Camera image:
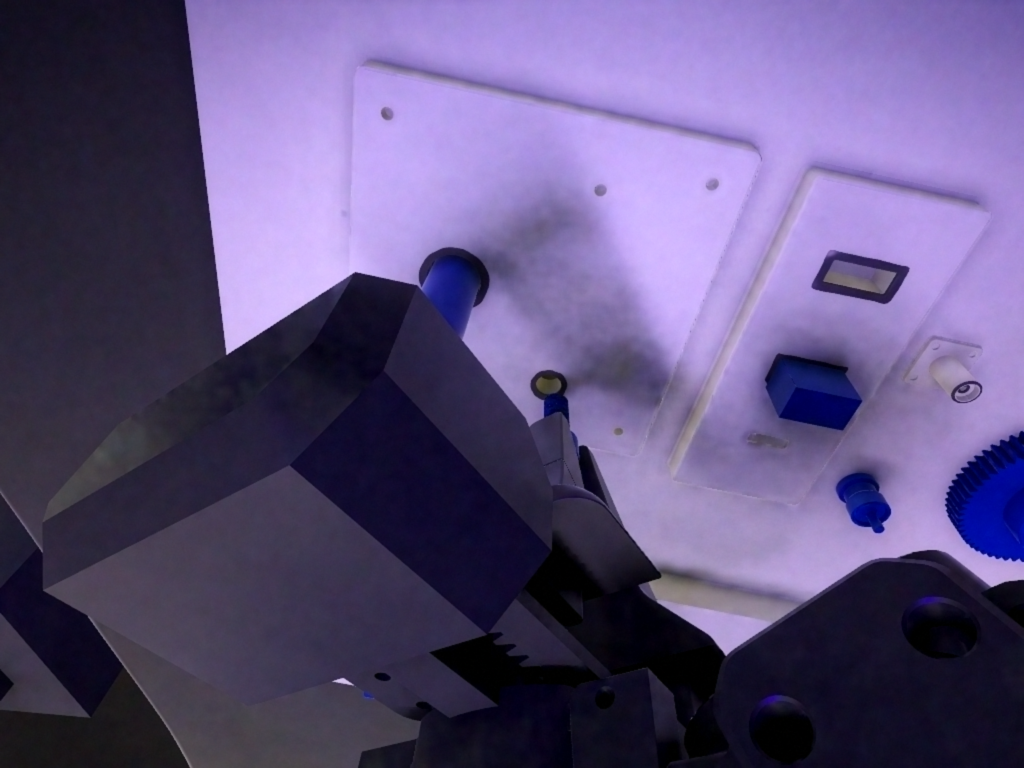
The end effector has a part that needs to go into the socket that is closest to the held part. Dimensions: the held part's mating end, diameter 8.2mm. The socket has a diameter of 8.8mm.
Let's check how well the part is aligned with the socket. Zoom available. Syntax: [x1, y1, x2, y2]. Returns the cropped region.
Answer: [510, 340, 610, 440]
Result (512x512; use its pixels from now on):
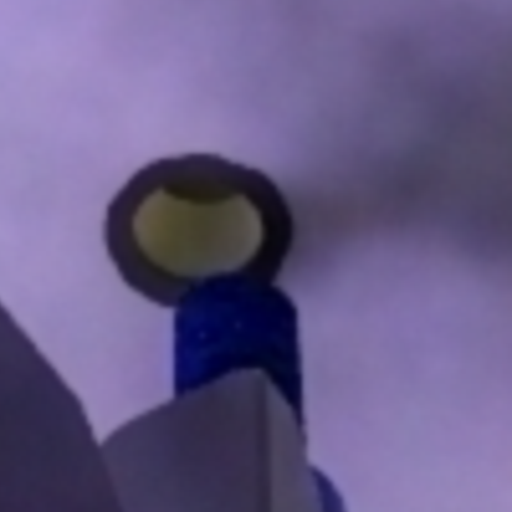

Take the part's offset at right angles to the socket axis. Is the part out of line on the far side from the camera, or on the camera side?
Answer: On the far side from the camera, 2.8 mm.

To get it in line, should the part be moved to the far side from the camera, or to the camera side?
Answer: To the camera side, 2.8 mm.

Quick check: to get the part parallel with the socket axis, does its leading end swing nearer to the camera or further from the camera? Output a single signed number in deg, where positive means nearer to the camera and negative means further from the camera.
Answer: -1.1

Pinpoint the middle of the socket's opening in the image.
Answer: (197, 233)

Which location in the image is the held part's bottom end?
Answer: (235, 317)

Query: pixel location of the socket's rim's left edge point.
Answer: (132, 229)

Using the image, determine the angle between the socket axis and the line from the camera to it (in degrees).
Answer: 35.2°

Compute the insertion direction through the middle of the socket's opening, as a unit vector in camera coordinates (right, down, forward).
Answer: [0.09, -0.57, 0.81]

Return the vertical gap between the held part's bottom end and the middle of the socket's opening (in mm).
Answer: 5.4 mm

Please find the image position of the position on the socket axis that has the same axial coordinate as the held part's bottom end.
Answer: (194, 280)
